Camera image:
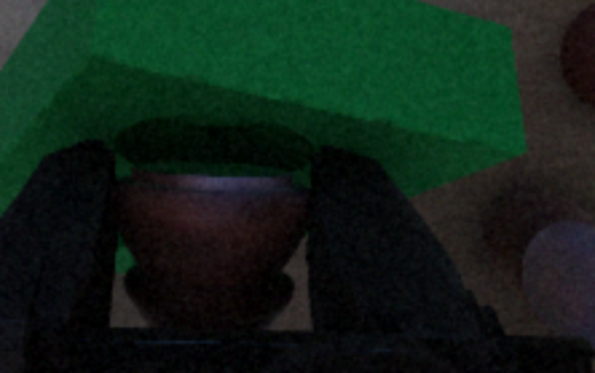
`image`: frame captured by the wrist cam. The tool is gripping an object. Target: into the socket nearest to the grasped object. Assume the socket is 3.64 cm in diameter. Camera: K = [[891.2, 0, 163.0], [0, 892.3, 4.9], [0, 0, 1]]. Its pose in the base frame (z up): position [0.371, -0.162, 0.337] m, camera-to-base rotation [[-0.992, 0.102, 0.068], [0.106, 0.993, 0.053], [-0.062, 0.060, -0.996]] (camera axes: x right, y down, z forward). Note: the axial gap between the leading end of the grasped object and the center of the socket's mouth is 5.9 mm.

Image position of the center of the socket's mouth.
(213, 151)
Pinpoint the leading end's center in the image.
(211, 168)
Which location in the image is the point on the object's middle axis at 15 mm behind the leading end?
(209, 258)
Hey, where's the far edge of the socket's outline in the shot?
(211, 181)
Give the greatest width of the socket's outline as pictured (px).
202
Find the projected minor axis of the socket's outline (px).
67
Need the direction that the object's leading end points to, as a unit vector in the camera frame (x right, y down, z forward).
[0.03, -0.99, 0.10]
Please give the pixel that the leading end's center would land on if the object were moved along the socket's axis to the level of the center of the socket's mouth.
(213, 135)
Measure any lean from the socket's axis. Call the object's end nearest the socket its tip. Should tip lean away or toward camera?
away
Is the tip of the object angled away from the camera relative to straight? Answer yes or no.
no
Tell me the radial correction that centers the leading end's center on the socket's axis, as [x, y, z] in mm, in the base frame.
[0.5, 4.3, -7.0]
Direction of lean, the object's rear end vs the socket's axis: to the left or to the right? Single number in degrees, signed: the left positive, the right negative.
-1
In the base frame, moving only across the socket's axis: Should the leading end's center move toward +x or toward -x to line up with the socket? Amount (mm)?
0 mm
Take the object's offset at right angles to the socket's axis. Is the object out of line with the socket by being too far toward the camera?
Yes
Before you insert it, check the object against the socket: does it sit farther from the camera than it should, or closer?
Closer
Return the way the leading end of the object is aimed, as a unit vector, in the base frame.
[-0.13, -0.98, -0.16]
